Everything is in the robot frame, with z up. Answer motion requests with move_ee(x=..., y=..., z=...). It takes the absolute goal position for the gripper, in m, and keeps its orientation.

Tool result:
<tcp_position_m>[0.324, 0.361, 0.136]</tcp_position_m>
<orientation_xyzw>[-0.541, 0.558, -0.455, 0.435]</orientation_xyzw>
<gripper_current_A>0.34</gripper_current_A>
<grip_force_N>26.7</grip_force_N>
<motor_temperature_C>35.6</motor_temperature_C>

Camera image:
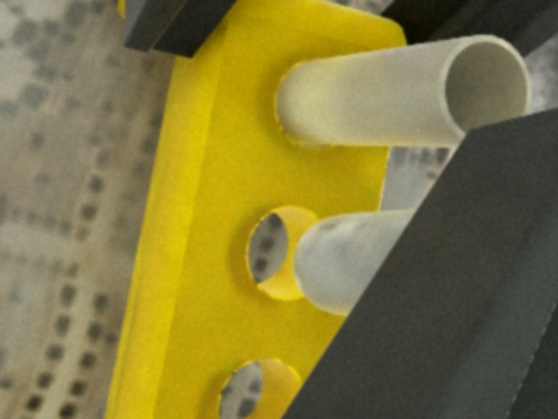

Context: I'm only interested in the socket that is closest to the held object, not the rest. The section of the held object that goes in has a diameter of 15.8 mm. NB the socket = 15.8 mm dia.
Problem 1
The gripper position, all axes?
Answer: [0.324, 0.361, 0.136]
